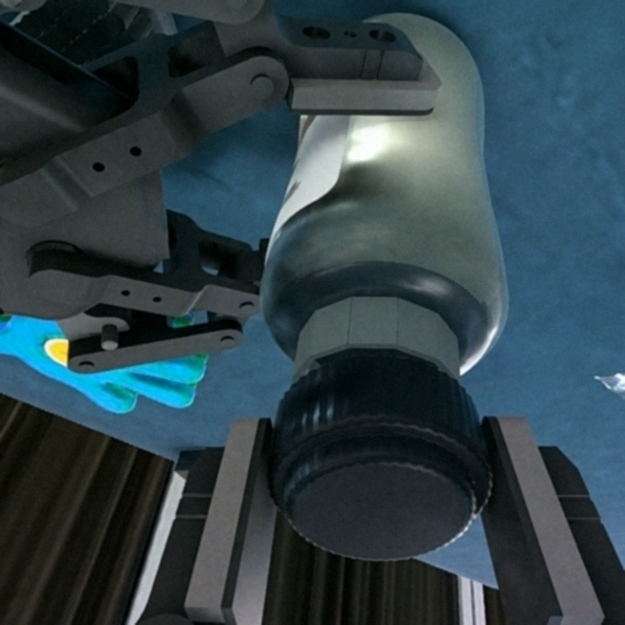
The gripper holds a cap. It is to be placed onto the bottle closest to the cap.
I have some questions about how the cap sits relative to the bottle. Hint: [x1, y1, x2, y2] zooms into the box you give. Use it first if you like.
[280, 260, 610, 590]
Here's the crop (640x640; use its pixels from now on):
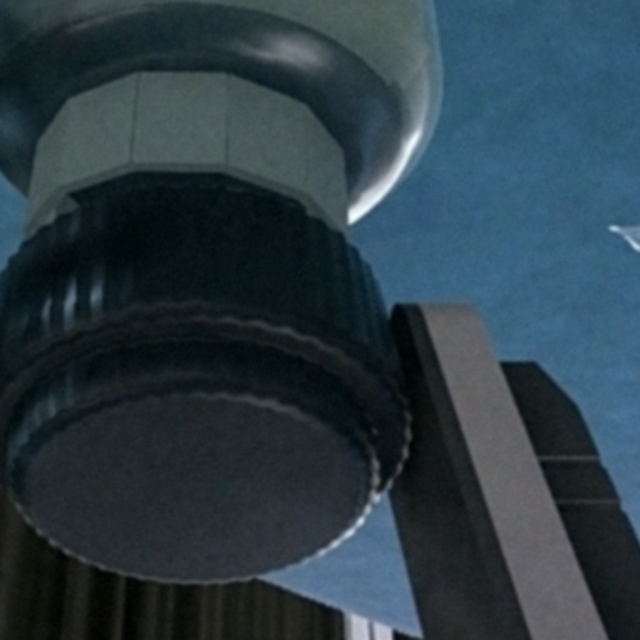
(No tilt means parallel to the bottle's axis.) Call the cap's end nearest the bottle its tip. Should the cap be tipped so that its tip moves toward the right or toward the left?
Its tip should move toward the right.
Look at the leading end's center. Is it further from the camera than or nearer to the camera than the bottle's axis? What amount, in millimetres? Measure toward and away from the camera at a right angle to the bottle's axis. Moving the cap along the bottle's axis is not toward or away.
further, 1.6 mm
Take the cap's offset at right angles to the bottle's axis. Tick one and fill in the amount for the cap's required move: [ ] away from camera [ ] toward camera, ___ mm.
Toward camera, 1.6 mm
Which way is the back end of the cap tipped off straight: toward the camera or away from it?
The back end is tipped toward the camera.
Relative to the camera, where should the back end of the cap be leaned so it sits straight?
Away from the camera
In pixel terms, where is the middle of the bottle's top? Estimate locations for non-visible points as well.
[184, 258]
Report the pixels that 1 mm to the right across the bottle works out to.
9.1
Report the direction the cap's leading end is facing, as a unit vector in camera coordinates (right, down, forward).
[0.05, -0.61, 0.79]
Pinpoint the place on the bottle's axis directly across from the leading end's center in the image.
[181, 317]
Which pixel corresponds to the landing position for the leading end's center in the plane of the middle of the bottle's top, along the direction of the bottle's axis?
[185, 266]
